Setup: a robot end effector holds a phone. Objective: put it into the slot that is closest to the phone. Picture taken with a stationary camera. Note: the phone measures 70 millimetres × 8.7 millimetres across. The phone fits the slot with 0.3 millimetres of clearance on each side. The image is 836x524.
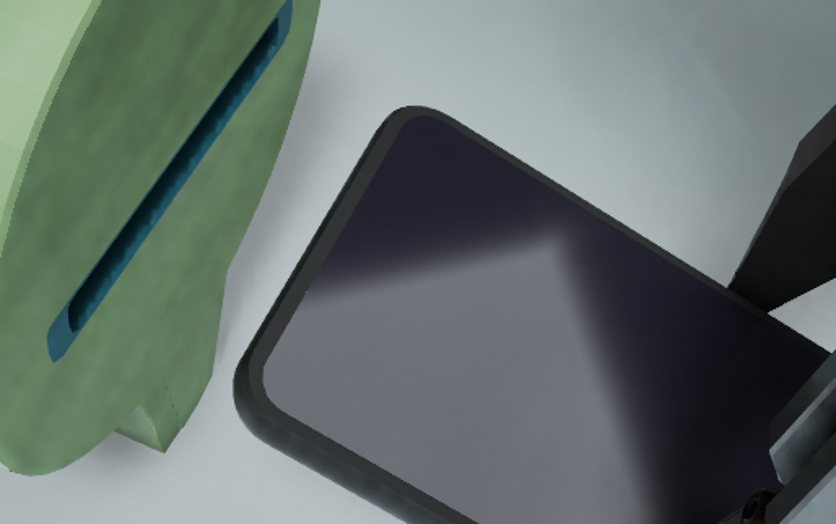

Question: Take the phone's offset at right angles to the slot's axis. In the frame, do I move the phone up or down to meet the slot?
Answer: up

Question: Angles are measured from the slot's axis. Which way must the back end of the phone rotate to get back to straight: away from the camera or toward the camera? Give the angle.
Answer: Toward the camera, 12°

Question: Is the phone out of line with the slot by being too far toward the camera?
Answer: Yes

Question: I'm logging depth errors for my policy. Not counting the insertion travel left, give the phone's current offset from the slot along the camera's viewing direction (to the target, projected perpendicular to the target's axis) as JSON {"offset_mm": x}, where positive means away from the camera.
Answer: {"offset_mm": -1.6}

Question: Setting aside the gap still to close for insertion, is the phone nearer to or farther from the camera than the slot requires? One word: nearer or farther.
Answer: nearer

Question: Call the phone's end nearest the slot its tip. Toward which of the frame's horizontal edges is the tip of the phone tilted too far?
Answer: Toward the top edge
